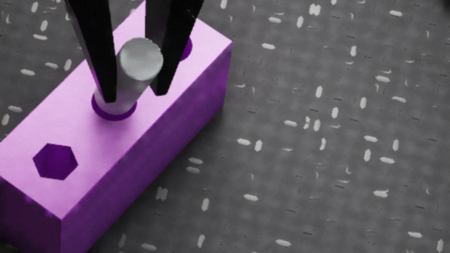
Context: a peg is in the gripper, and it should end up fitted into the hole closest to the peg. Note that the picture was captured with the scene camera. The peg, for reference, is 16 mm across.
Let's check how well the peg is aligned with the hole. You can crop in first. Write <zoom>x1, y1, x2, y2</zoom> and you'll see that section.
<zoom>30, 0, 210, 180</zoom>
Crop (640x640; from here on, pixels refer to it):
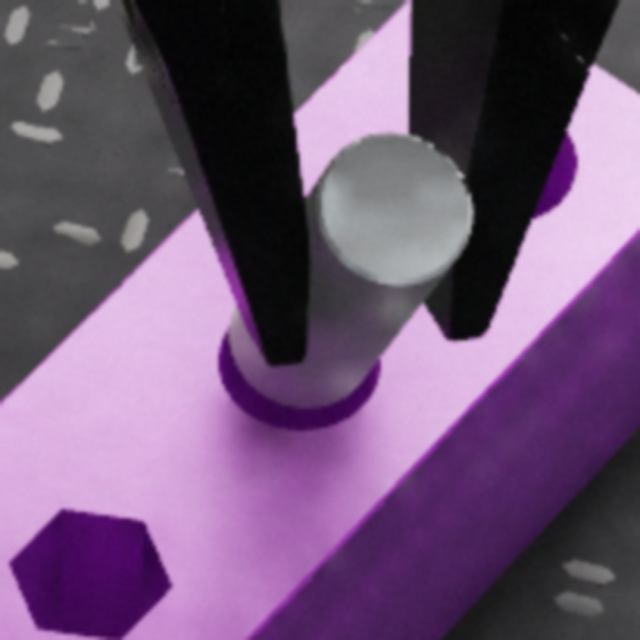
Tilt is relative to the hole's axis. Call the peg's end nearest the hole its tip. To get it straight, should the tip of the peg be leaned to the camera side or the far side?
Lean it 18° to the camera side.
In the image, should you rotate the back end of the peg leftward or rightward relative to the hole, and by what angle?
Leftward, 10°
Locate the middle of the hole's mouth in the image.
(299, 362)
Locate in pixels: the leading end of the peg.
(301, 337)
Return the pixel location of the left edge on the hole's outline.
(218, 357)
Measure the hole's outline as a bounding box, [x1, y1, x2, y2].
[218, 295, 380, 430]
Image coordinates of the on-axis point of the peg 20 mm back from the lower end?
(338, 286)
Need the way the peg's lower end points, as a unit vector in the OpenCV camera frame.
[-0.25, 0.25, 0.94]
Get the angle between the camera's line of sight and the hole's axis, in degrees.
34
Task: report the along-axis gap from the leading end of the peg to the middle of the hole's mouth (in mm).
5
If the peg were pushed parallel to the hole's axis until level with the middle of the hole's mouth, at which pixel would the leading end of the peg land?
(300, 361)
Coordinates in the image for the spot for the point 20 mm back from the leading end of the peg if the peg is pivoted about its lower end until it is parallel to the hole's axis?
(308, 231)
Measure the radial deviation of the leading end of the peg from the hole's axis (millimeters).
0
